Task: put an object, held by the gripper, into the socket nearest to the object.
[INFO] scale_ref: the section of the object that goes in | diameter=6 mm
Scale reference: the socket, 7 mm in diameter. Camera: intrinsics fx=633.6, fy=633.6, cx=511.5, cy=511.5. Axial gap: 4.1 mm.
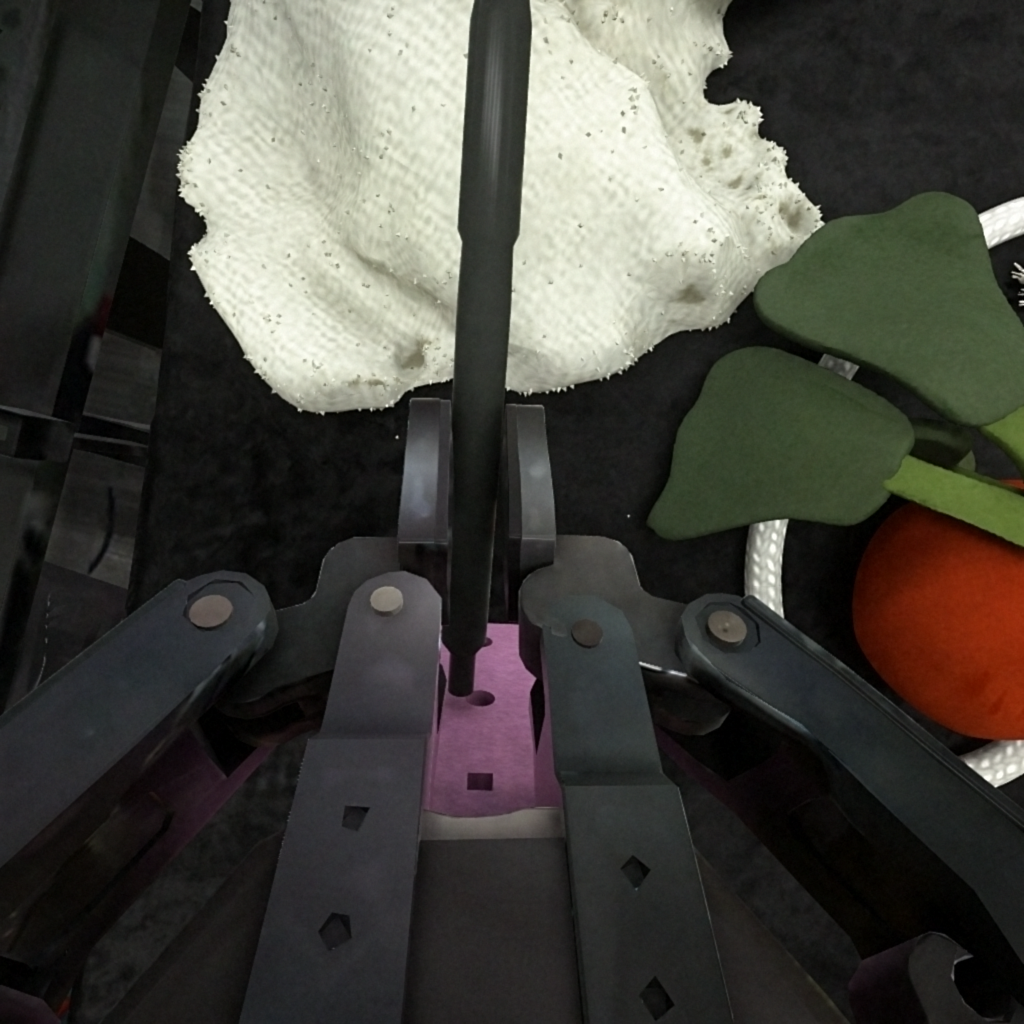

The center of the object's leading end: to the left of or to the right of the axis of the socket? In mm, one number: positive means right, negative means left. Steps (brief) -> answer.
Leading end at [460, 688], socket at [480, 698]
Gap along the axis ≈ 4.1 mm
Pushed straight in, it lands at [459, 704]
Its miss has a component of 20.1 px left
Scale that way ≈ 4.3 px/mm
Offset = 20.1 / 4.3 = 4.7 mm
Answer: -4.7
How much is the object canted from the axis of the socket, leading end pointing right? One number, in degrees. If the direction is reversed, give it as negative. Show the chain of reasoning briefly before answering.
Leading end at [460, 688]
50 mm back along its center line: [473, 480]
If it were straight, that would be at [472, 474]
The difference has a component of 2.2 px right
At about 4.9 px/mm, that's 2.2 / 4.9 = 0.4 mm
Its rear end leans asin(0.4 / 50) = 0° that way
Answer: 0
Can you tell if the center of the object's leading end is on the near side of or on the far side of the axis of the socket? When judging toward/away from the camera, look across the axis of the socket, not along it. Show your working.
Leading end at [460, 688], socket at [480, 698]
Gap along the axis ≈ 4.1 mm
Pushed straight in, it lands at [459, 704]
Its miss has a component of 7.6 px to the near side
Scale that way ≈ 2.36 px/mm
Offset = 7.6 / 2.36 = 3.2 mm
Answer: near side
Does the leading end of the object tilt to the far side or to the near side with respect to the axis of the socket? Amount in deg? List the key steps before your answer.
Leading end at [460, 688]
50 mm back along its center line: [473, 480]
If it were straight, that would be at [472, 474]
The difference has a component of 4.8 px to the near side
At about 1.02 px/mm, that's 4.8 / 1.02 = 4.7 mm
Its rear end leans asin(4.7 / 50) = 5° that way, so its leading end points to the far side
Answer: far side, 5°
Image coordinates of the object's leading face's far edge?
[461, 681]
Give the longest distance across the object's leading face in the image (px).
26 px
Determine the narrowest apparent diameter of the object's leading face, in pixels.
16 px
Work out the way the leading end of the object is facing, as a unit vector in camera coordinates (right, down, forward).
[-0.08, 0.93, 0.35]
